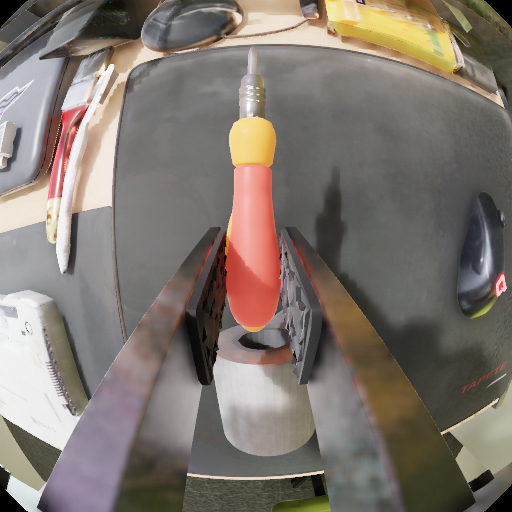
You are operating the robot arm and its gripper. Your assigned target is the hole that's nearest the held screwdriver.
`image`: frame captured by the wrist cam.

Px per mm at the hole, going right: 2.1
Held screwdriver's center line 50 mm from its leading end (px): [252, 202]
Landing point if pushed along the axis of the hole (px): [255, 350]
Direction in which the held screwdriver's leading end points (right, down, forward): [0.00, 0.97, 0.23]
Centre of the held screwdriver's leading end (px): [253, 329]

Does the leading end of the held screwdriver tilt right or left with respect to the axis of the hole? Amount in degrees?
Left, 3°

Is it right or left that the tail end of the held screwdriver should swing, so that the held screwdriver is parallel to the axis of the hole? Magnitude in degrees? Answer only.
Left, 3°

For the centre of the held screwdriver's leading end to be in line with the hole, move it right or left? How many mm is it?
Right, 4.3 mm

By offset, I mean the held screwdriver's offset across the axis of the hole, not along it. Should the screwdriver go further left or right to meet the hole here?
right
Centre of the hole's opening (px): [264, 338]

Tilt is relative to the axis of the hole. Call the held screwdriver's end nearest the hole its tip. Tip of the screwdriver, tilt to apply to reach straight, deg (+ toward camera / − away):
10°

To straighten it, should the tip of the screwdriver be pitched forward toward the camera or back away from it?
The tip should be pitched forward toward the camera.

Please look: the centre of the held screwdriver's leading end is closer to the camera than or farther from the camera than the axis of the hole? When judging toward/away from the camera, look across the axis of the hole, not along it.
Closer

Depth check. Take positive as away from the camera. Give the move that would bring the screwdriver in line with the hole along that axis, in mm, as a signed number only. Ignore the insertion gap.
+11.7
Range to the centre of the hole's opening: 11.3 cm
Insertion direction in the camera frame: [0.07, 1.00, 0.05]
